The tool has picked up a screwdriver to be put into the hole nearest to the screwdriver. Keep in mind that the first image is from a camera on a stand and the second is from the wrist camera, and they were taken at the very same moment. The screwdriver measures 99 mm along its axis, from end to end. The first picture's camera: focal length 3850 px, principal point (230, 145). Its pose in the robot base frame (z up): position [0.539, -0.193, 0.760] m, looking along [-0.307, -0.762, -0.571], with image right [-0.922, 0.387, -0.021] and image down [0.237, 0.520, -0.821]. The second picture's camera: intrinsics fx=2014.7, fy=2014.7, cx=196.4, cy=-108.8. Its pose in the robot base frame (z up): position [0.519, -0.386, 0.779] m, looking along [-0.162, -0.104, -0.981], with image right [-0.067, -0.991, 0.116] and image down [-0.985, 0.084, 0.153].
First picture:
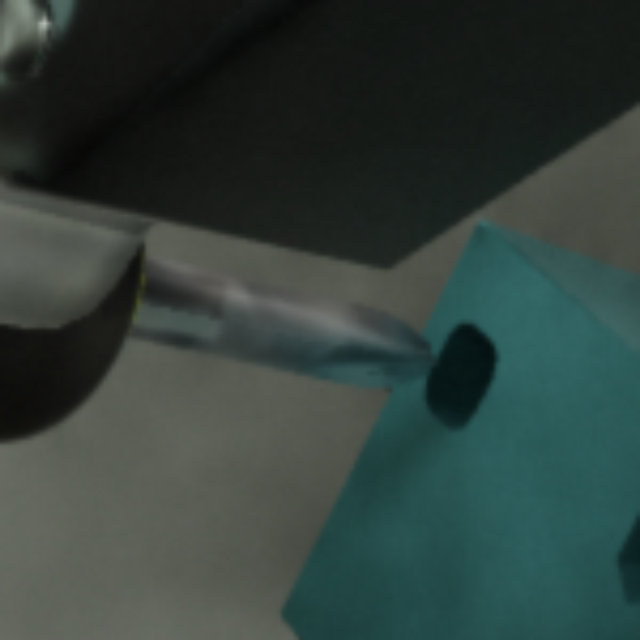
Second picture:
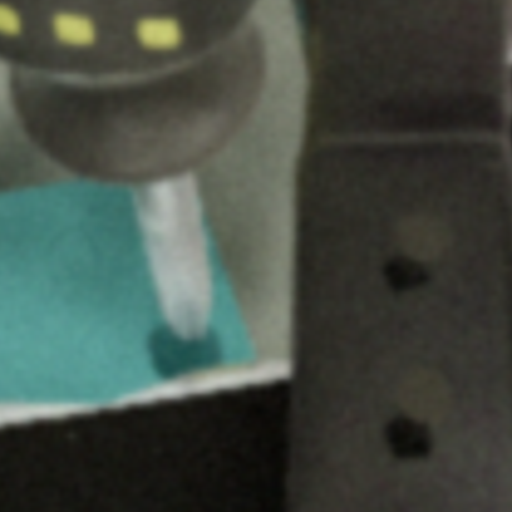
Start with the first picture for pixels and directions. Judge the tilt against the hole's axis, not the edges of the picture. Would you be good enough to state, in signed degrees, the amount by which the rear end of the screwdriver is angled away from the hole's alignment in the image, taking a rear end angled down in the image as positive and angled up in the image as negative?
+4°
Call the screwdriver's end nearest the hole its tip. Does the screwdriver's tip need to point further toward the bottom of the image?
Yes
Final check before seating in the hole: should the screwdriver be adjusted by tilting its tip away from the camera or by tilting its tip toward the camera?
It should be adjusted by tilting its tip 11° toward the camera.
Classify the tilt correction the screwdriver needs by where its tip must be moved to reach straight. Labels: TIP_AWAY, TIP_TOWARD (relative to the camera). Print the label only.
TIP_TOWARD
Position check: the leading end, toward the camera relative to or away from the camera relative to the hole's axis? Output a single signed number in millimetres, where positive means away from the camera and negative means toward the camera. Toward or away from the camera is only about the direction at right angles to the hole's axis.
+1
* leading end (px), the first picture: (425, 360)
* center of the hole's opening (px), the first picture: (460, 375)
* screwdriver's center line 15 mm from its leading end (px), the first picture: (287, 329)
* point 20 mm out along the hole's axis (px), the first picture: (251, 306)
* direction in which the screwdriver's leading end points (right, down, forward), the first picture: [0.72, 0.19, 0.67]
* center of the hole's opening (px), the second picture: (185, 350)
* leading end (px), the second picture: (194, 332)
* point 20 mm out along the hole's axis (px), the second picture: (199, 232)
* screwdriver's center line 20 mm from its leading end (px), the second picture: (168, 218)
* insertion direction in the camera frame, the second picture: [-0.08, 0.74, 0.66]
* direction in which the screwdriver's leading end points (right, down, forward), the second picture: [0.13, 0.71, 0.69]
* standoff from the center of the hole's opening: 3 mm
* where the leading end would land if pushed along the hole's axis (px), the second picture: (192, 350)
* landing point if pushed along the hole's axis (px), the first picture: (456, 370)
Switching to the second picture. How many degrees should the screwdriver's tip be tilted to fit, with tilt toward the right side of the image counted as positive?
-11°
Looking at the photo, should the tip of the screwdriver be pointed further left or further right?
It should be pointed further left.
